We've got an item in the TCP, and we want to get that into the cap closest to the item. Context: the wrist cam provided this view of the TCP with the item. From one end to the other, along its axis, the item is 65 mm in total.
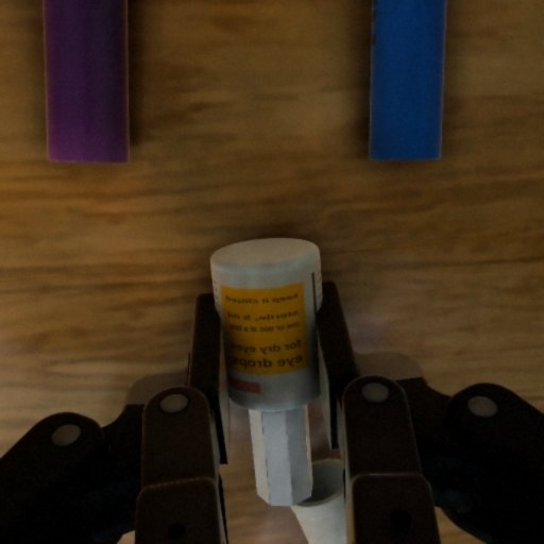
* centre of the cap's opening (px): (318, 481)
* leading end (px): (285, 488)
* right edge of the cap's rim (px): (346, 468)
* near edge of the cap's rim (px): (326, 498)
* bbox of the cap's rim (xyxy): [290, 461, 347, 502]
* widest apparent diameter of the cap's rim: 60 px
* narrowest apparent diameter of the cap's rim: 36 px
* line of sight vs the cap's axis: 56°
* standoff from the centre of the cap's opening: 4.5 mm
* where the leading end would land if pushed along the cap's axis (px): (291, 502)
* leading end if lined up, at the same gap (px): (313, 467)
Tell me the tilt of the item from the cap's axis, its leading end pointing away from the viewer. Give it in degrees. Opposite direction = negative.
3
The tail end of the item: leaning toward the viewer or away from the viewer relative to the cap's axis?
toward
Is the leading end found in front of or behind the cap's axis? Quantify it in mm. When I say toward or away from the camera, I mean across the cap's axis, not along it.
in front, 3.6 mm
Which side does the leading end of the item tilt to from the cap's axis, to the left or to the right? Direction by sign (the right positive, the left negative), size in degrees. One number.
-15
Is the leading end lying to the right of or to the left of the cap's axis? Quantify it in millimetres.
left, 9.0 mm
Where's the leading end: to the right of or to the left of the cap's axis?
left
